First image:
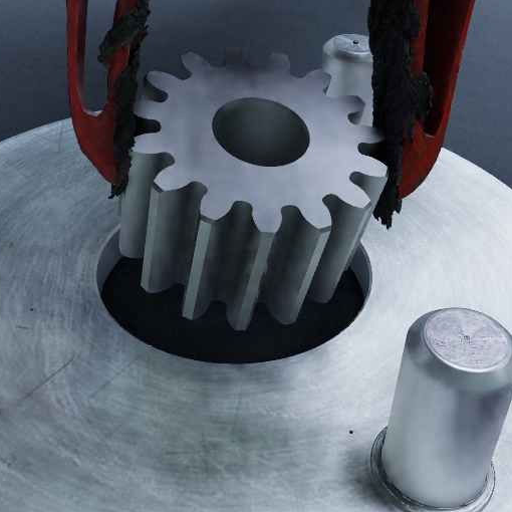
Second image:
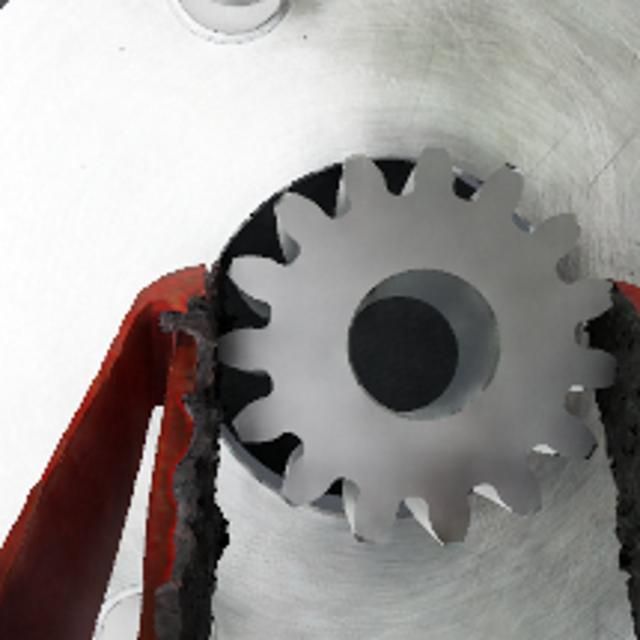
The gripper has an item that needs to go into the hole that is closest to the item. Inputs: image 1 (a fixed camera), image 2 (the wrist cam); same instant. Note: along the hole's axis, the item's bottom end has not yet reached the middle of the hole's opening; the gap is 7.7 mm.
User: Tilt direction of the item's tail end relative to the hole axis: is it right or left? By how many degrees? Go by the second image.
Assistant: Left, 5 degrees
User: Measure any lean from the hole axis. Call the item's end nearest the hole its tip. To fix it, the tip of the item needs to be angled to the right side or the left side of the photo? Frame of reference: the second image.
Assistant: It needs to be angled to the left side.
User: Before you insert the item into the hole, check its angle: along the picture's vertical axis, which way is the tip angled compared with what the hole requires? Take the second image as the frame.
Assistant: Down
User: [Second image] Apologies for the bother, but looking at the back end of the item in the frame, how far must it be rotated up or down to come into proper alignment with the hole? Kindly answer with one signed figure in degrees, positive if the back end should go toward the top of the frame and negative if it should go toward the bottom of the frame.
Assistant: -15°
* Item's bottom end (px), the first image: (236, 231)
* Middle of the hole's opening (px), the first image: (235, 262)
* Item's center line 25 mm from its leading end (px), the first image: (261, 131)
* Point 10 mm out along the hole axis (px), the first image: (236, 219)
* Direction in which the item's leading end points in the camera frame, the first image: [-0.22, 0.65, 0.73]
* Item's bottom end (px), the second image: (399, 354)
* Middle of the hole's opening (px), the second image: (387, 345)
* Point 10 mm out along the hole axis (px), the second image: (402, 361)
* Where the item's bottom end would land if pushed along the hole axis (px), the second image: (387, 342)
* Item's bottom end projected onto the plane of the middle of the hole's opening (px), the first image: (235, 264)
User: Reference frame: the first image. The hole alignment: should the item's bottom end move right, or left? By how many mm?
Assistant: 0.0 mm
